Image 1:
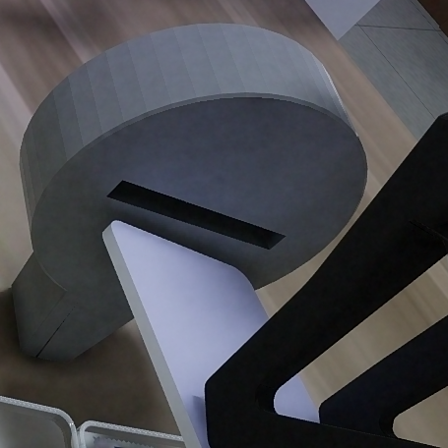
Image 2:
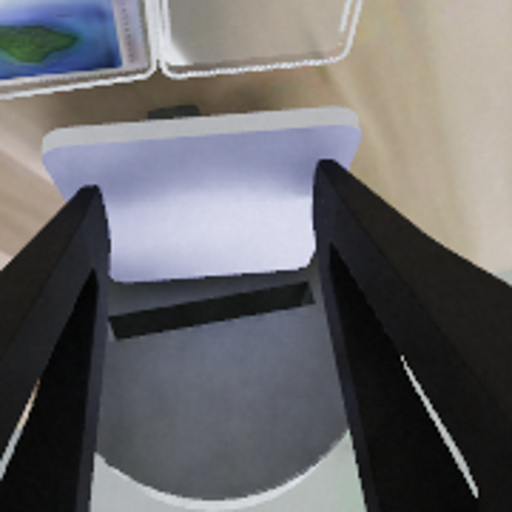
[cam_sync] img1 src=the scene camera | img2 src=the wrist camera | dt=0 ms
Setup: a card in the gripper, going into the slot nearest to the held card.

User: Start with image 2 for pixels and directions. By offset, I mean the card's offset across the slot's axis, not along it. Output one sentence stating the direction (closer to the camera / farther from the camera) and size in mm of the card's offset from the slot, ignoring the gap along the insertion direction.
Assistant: The card is 9.8 mm farther from the camera.
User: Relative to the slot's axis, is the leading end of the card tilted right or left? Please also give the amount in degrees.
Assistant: right, 1°
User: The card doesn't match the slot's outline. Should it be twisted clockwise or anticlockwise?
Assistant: anticlockwise
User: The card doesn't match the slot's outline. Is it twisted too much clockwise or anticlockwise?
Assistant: clockwise
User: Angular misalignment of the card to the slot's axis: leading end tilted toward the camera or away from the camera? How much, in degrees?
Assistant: away, 8°
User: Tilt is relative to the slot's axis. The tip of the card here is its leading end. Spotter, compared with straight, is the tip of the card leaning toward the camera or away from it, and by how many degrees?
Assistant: Away from the camera, 8°
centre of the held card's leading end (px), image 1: (175, 249)
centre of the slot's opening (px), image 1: (200, 217)
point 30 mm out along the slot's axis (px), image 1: (232, 318)
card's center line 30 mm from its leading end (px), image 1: (218, 343)
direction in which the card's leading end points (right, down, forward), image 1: [-0.26, -0.67, 0.69]
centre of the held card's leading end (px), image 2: (210, 269)
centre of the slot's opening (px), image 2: (211, 310)
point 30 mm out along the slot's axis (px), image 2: (211, 260)
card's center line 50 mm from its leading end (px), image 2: (205, 194)
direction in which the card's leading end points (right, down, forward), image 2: [0.04, 0.48, 0.87]
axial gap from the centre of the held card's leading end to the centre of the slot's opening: 3.6 mm
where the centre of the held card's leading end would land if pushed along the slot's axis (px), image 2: (210, 275)
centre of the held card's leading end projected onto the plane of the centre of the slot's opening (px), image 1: (172, 237)
